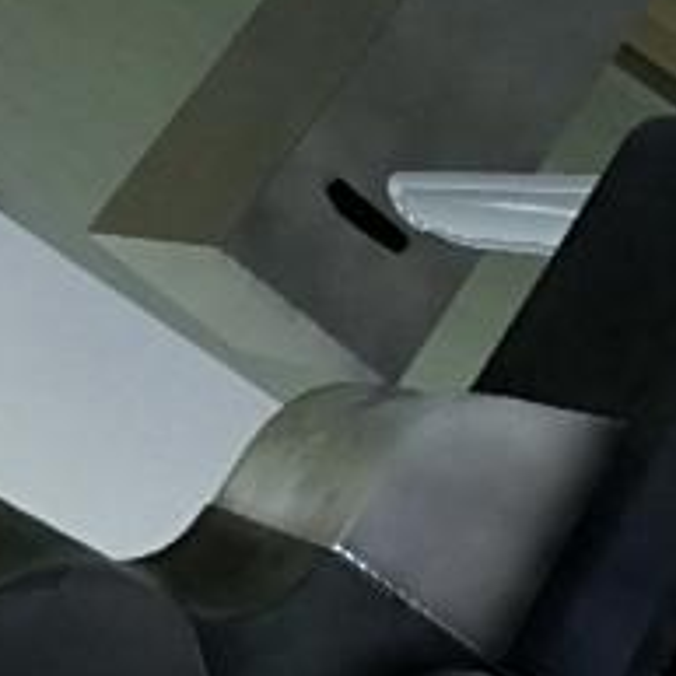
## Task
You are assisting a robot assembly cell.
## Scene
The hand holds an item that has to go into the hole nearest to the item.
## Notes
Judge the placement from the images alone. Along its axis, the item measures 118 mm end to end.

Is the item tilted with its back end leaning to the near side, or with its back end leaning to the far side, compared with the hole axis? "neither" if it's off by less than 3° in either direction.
neither

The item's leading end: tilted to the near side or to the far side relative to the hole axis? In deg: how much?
near side, 1°

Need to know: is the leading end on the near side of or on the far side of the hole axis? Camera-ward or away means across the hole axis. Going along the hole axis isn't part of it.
near side

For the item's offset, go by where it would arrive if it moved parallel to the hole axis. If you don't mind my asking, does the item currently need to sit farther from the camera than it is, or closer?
farther

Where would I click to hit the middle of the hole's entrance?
[366, 218]

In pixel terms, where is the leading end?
[408, 211]

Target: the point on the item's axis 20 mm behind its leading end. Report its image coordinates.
[523, 216]

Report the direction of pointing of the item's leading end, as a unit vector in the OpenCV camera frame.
[-0.56, 0.00, 0.83]

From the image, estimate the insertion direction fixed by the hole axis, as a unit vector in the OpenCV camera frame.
[-0.55, -0.01, 0.83]

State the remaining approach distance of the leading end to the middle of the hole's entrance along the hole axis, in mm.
13.8 mm

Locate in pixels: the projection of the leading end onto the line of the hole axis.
[432, 222]

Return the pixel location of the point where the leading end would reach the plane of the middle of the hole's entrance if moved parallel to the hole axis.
[344, 208]
